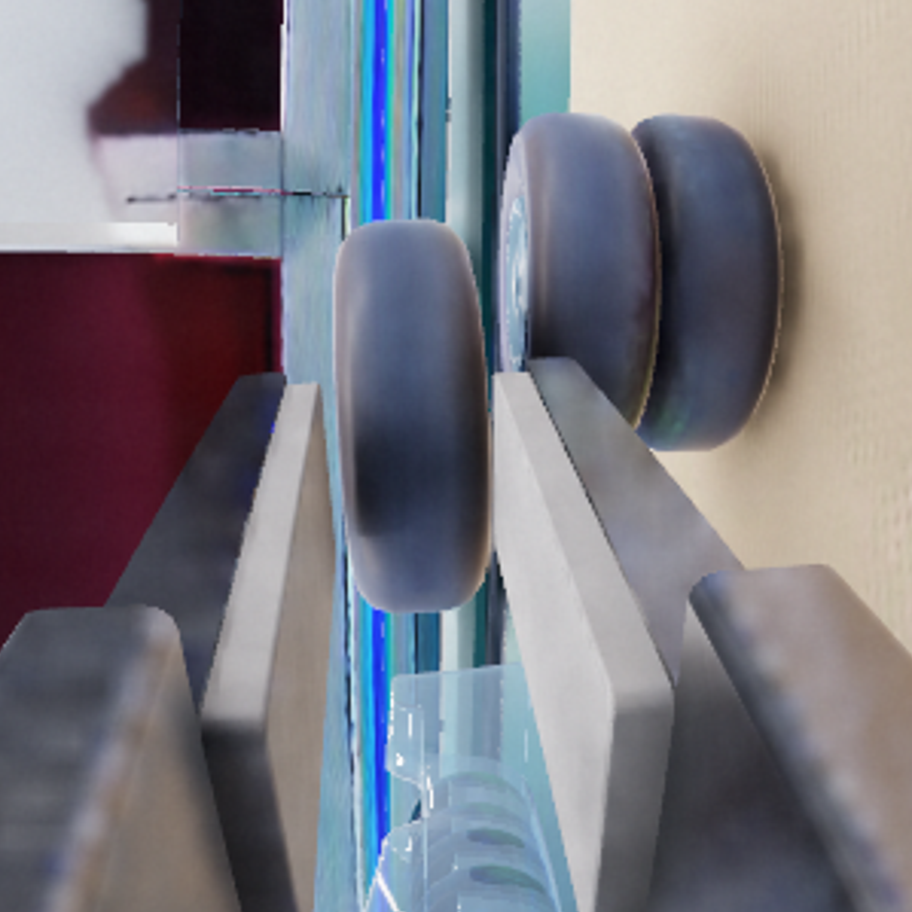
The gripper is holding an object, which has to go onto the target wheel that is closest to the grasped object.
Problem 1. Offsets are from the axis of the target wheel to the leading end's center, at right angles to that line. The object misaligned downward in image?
Yes
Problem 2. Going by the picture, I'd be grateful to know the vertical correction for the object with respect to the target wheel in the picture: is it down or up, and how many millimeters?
Up, 15 mm
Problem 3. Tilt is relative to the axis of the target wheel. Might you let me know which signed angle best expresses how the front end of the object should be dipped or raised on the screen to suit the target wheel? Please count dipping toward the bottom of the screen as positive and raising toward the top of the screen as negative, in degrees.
+3.0°
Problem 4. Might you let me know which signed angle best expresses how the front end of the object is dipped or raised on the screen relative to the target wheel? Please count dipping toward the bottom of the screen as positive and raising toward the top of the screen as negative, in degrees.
-3.0°
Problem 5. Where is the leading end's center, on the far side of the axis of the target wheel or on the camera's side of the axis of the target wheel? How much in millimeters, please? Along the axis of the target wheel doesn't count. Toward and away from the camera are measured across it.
Hard to tell from this view: somewhere between 20 mm to the camera's side and 7 mm to the camera's side. A closer look or another angle would help.
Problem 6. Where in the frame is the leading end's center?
(474, 413)
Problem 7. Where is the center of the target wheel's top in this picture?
(511, 283)
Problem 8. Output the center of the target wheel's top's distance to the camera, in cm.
12.3 cm
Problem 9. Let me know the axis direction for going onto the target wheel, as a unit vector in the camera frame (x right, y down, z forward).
[1.00, 0.00, 0.02]
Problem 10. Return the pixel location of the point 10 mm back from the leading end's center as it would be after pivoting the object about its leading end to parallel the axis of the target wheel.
(385, 413)
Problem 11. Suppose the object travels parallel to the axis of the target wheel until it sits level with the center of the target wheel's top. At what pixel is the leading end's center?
(523, 413)
